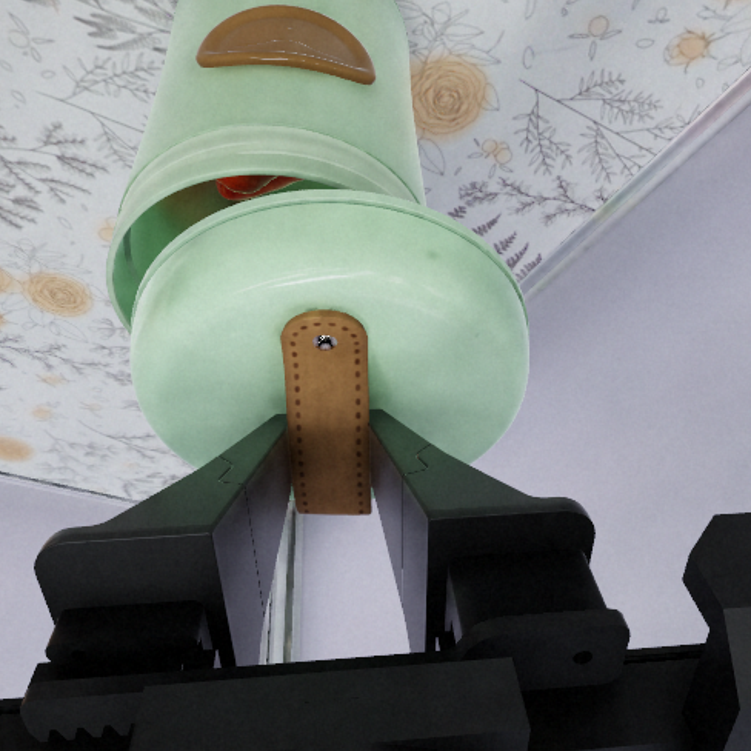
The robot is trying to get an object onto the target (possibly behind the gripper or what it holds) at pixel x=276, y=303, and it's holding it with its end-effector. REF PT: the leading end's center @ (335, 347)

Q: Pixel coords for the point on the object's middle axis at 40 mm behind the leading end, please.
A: (334, 465)
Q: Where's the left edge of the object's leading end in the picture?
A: (135, 339)
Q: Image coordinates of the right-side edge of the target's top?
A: (434, 311)
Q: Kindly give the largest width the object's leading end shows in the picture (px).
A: 392 px
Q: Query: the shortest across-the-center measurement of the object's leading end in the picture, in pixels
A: 262 px
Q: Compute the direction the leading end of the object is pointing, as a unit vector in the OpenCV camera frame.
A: [-0.05, -0.77, 0.64]
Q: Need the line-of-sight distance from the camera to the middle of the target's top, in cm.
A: 23.0 cm
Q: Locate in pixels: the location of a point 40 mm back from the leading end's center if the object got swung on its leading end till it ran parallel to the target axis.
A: (335, 466)
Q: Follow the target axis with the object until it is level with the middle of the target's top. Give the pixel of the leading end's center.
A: (334, 283)
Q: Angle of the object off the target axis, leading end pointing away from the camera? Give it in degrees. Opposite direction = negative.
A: 1
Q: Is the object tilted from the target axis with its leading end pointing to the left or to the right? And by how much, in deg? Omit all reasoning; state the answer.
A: 0 deg
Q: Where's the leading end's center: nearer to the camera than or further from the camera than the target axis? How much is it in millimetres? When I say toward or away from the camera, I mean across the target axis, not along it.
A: Nearer, 10.7 mm
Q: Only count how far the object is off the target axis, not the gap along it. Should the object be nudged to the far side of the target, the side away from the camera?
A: Yes
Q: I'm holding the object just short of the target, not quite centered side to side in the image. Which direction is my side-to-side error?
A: Rightward.
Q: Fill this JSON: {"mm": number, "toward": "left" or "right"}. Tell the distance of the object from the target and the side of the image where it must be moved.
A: {"mm": 18.4, "toward": "left"}
